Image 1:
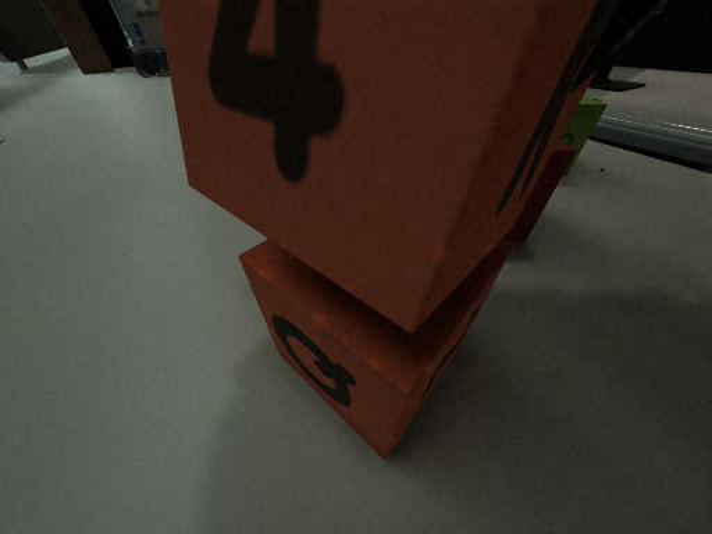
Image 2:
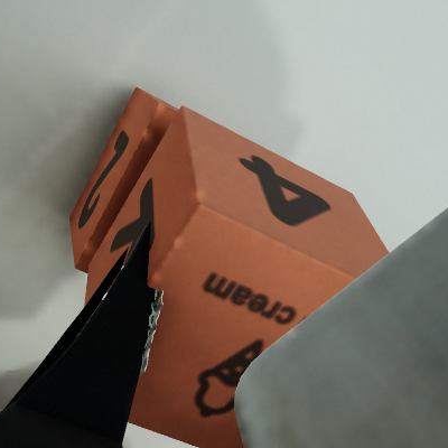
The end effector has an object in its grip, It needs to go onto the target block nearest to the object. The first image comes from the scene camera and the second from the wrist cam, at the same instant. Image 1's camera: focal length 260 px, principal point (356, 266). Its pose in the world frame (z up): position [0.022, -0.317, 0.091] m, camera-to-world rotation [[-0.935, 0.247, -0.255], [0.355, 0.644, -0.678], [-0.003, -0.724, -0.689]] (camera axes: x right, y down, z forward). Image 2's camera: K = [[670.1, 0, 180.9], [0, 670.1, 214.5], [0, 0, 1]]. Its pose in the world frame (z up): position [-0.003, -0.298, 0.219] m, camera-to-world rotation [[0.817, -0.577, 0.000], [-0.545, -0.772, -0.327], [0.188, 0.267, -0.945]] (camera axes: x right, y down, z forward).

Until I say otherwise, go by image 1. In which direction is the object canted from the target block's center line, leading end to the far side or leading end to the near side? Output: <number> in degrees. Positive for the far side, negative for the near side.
-12
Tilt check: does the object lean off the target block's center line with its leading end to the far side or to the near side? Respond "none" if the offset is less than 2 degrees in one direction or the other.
near side
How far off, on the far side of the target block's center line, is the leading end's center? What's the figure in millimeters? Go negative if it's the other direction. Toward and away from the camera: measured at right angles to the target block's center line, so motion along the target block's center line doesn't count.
-1.8
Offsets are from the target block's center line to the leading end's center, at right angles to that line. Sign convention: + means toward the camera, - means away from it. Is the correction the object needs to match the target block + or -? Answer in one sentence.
The correction is -.
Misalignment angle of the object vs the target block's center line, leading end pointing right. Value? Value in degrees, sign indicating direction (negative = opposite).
-9
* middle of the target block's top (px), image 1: (379, 249)
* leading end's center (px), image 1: (366, 210)
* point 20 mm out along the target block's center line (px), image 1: (384, 170)
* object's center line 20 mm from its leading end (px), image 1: (389, 99)
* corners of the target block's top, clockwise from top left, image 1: (234, 255), (365, 184), (516, 242), (410, 397)
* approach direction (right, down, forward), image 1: [0.00, 0.72, 0.69]
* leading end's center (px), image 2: (218, 229)
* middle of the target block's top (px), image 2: (197, 225)
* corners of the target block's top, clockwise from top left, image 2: (159, 101), (316, 183), (231, 335), (73, 269)
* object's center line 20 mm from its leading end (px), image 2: (227, 273)
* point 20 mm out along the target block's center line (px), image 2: (214, 248)
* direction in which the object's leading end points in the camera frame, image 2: [-0.06, -0.48, 0.87]
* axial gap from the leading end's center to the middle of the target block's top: 12.0 mm
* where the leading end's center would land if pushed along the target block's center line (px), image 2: (207, 216)
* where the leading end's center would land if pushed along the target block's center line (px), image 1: (365, 253)
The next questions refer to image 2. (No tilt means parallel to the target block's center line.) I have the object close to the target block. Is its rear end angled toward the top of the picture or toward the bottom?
Bottom
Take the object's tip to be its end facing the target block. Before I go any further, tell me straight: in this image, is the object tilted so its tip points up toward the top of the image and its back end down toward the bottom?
Yes
